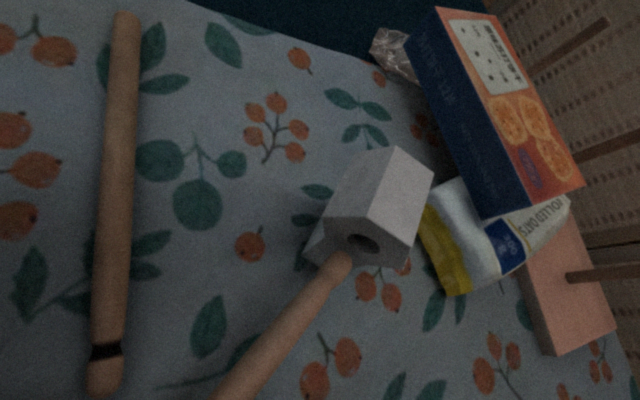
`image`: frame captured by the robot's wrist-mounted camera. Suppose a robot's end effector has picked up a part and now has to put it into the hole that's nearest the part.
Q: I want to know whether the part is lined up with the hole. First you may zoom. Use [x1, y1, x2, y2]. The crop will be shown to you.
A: [260, 200, 420, 360]
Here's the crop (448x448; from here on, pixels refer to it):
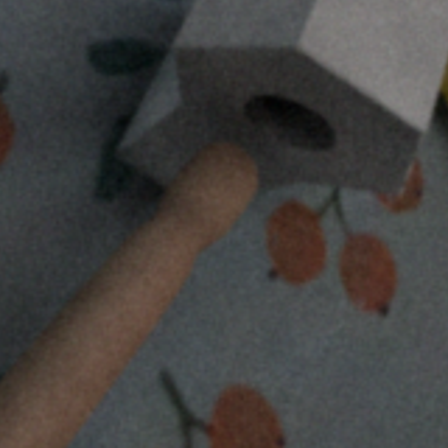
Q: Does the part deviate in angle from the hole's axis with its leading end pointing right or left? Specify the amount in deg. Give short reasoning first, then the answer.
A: Leading end at (243, 151)
50 mm back along its center line: (81, 352)
If it were straight, that would be at (139, 392)
The difference has a component of 70.1 px left
At about 5.62 px/mm, that's 70.1 / 5.62 = 12.5 mm
Its rear end leans asin(12.5 / 50) = 14° that way, so its leading end points right
Answer: 14 degrees right
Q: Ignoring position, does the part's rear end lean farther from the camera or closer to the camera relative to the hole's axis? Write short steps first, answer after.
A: If it were straight, the part would be seen about 67° from end-on
It's seen about 70° from end-on
Its rear end leans 70 - 67 = 3° farther from the camera, so its leading end points closer to the camera
Answer: Farther
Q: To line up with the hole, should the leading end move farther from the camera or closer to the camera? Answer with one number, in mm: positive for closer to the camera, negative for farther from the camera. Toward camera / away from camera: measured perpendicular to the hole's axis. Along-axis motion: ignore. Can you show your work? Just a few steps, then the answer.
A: Leading end at (243, 151), hole at (289, 123)
Gap along the axis ≈ 3.9 mm
Pushed straight in, it lands at (250, 135)
Its miss has a component of 26.5 px farther from the camera
Scale that way ≈ 2.13 px/mm
Offset = 26.5 / 2.13 = 12.4 mm
Answer: 12.4
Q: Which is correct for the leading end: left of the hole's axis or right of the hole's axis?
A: Left
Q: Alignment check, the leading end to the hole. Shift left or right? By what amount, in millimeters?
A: 6.3 mm right
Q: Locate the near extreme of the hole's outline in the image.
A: (298, 102)
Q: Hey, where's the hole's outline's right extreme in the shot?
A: (334, 143)
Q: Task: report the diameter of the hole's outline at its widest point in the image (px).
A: 98
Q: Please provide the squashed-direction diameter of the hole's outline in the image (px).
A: 43
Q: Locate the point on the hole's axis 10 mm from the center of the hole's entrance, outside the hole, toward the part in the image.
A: (271, 167)
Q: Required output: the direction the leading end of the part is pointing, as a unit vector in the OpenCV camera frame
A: [0.63, -0.65, 0.42]
